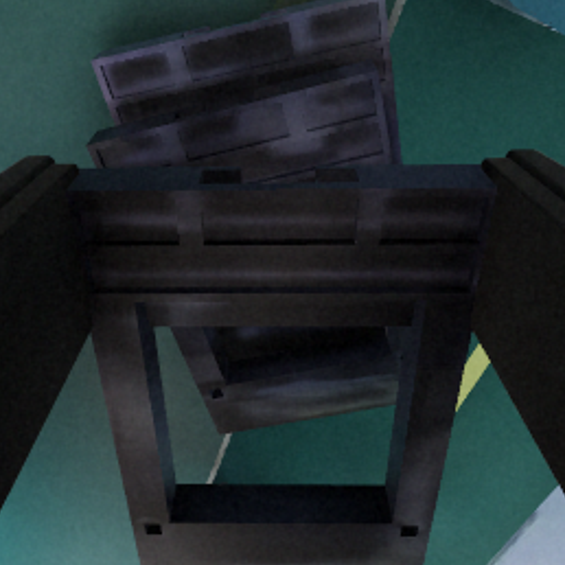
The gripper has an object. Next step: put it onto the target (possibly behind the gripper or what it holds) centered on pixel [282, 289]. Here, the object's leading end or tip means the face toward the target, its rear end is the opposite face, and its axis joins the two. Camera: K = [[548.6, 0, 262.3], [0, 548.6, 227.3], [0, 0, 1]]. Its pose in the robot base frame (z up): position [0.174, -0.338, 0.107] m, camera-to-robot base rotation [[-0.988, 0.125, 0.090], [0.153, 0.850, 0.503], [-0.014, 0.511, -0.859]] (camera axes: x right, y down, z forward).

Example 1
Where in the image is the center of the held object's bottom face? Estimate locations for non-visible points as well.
(279,390)
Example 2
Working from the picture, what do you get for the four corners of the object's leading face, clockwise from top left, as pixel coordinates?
(79,167), (480,163), (411,538), (150,536)
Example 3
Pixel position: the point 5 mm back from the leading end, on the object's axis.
(279,414)
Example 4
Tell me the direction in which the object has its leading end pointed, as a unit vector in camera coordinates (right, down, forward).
[0.02, -0.48, 0.88]
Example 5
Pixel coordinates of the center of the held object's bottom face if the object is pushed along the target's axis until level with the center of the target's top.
(277,291)
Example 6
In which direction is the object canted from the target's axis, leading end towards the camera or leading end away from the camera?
Away
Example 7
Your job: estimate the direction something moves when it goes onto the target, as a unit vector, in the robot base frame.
[0.00, 0.00, -1.00]
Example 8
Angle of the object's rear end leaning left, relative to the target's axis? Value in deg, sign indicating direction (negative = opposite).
0
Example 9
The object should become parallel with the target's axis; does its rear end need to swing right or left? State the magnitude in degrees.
0°
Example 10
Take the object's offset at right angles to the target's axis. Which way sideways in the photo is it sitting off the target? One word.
left
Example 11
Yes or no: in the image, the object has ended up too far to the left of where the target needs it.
Yes
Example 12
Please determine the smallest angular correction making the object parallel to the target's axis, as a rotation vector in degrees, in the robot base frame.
[-2, 0, 0]
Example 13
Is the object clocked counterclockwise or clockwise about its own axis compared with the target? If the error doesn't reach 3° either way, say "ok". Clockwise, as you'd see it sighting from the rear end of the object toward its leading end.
Clockwise
